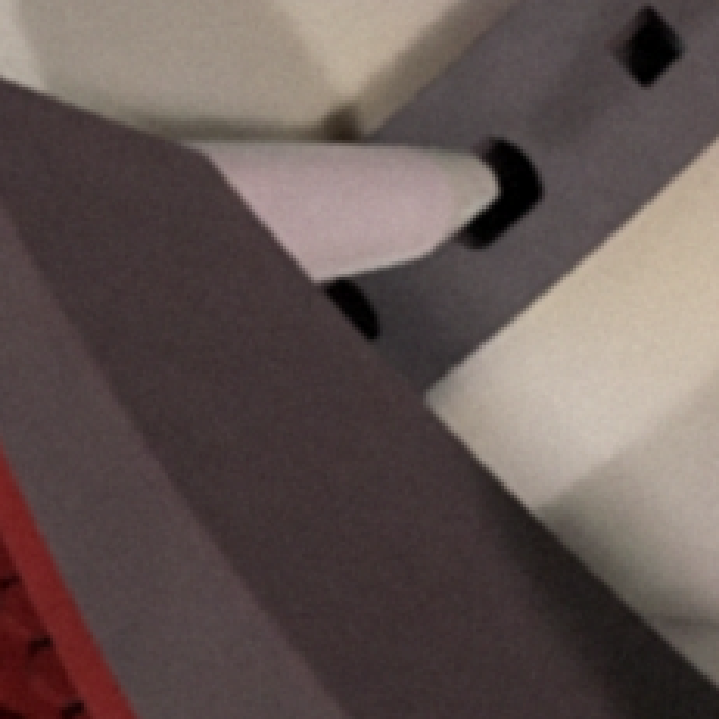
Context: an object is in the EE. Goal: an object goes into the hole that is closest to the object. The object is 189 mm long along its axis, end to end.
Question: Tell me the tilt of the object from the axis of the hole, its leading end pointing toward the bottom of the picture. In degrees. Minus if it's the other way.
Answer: -2
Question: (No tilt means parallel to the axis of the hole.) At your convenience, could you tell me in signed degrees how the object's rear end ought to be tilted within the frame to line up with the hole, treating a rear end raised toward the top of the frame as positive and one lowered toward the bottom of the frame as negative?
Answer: +2°
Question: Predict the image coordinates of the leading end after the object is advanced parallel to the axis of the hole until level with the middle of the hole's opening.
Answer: (481, 194)
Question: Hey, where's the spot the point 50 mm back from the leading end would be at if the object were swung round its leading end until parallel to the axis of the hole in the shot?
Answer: (383, 202)
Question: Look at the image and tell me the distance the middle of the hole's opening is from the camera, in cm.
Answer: 16.5 cm
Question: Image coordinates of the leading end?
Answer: (468, 195)
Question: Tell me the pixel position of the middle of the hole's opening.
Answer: (484, 193)
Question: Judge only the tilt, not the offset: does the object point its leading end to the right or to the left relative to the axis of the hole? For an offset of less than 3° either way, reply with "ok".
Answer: right
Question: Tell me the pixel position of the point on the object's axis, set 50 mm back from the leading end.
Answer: (293, 215)
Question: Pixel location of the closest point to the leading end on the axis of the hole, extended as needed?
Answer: (471, 194)
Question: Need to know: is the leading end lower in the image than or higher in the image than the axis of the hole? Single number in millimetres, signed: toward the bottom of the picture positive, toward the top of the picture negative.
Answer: +0.2
